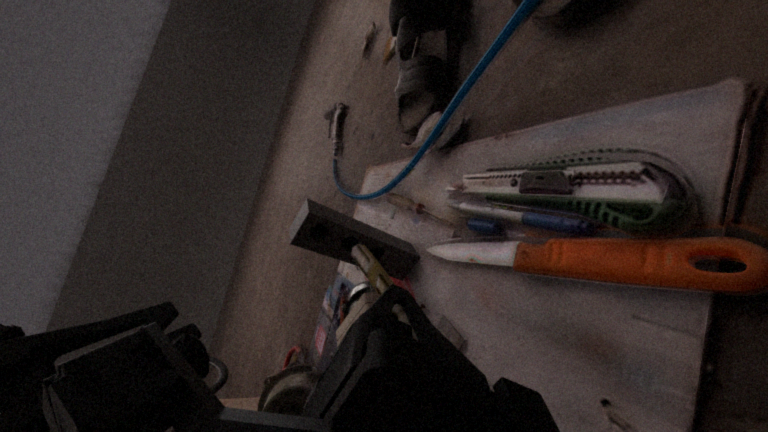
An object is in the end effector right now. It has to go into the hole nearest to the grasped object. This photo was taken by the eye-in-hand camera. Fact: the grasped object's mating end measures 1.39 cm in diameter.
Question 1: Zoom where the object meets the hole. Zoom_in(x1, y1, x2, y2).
zoom_in(310, 200, 410, 300)
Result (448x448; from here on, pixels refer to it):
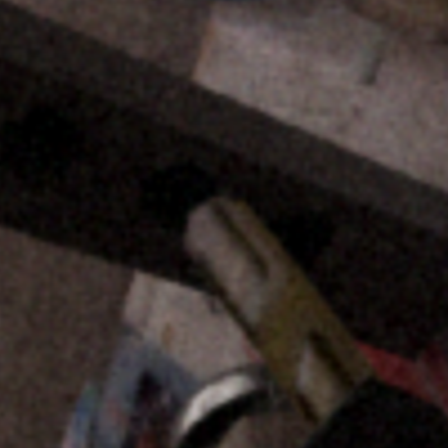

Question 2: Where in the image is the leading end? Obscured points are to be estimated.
(205, 211)

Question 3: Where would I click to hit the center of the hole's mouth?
(177, 196)

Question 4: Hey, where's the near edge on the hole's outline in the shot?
(166, 165)

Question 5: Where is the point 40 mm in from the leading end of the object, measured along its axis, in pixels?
(315, 360)

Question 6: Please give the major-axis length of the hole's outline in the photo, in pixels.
80 px

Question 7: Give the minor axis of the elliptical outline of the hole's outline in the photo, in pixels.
63 px

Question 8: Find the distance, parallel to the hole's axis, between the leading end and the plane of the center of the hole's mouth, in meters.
0.0141 m

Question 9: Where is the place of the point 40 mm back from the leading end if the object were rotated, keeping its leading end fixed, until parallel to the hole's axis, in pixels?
(260, 356)

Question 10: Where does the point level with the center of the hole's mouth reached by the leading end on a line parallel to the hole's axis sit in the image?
(189, 170)

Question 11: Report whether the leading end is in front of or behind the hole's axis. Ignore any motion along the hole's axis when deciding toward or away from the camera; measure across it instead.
in front

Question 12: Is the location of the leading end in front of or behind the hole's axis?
in front

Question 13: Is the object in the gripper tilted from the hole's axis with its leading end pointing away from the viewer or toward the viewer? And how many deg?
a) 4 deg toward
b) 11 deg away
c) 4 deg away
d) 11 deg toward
d

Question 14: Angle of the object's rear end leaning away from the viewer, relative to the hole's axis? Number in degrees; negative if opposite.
11

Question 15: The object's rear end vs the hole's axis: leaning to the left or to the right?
right
